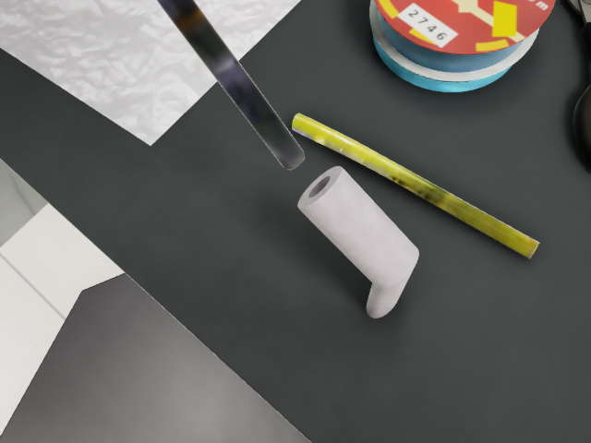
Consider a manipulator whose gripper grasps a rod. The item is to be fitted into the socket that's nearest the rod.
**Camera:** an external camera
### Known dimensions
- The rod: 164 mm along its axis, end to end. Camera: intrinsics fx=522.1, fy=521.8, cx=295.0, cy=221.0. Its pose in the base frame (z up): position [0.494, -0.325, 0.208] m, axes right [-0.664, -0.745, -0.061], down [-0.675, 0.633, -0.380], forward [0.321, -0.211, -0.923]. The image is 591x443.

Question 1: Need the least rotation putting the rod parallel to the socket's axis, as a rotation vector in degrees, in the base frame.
[-4, 9, 3]
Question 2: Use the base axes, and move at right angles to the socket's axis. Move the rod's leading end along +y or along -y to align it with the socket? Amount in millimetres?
0.2 mm -y
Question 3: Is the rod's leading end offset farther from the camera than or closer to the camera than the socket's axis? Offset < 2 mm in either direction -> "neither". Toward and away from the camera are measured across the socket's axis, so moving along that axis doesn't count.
neither
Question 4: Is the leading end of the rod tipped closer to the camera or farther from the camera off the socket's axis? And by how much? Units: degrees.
8° farther
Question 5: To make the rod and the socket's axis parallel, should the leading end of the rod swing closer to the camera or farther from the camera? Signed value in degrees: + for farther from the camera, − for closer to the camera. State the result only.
-8
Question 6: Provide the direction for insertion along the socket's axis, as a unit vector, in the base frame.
[-0.81, -0.14, -0.57]
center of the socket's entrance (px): (319, 186)
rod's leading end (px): (296, 163)
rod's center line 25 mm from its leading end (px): (246, 95)
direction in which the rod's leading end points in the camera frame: [0.56, 0.71, 0.43]
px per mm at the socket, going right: 3.3
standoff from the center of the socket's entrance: 10.3 mm
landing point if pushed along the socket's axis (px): (319, 187)
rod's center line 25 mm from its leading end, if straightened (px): (237, 101)
